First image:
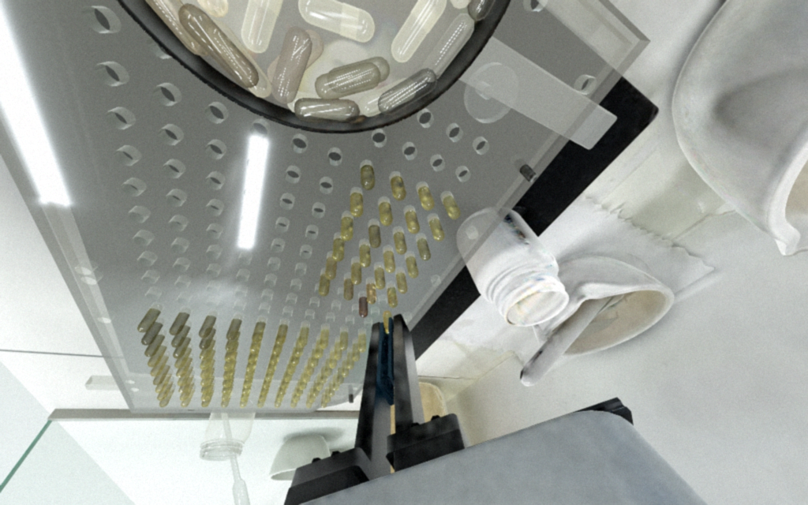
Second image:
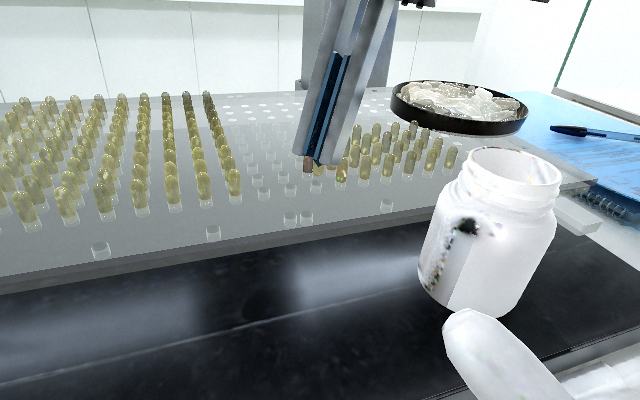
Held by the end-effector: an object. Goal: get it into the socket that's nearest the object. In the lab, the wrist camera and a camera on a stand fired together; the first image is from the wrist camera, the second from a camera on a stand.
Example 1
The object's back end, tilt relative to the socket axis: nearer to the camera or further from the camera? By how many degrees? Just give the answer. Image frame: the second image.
6° further
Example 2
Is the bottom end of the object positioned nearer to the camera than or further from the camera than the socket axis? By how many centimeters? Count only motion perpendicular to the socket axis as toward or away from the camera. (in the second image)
0.31 cm nearer
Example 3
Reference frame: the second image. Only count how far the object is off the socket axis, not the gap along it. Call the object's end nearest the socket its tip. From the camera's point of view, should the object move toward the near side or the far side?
Toward the far side.
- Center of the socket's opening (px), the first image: (383, 302)
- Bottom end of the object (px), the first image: (386, 311)
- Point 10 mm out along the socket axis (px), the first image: (384, 314)
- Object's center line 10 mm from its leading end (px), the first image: (388, 322)
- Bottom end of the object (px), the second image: (316, 175)
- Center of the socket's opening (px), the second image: (316, 183)
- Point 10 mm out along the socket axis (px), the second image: (317, 167)
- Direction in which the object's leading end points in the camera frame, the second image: [-0.19, 0.88, 0.44]
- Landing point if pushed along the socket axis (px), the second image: (316, 185)
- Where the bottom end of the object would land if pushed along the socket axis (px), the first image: (385, 304)
